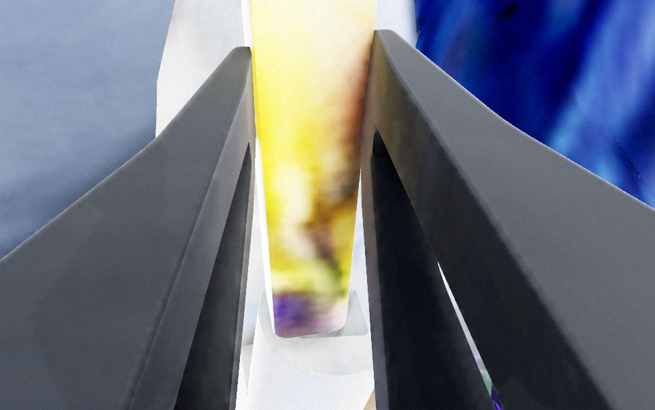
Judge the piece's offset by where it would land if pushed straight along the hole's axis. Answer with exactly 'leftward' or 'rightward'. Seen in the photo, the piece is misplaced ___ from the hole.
leftward
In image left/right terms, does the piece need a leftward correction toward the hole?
No
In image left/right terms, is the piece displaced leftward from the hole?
Yes
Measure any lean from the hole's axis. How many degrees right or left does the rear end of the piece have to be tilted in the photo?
8° right.
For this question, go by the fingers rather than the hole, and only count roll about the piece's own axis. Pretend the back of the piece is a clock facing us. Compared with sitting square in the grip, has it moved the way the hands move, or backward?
It has moved backward, 11°.
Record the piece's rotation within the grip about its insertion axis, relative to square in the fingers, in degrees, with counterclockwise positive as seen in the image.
+11°
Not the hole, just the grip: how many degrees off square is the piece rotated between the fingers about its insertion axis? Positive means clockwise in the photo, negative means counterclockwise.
-11°
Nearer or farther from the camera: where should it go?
farther
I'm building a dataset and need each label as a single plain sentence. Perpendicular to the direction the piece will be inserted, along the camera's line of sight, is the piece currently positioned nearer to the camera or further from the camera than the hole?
It is positioned nearer to the camera.
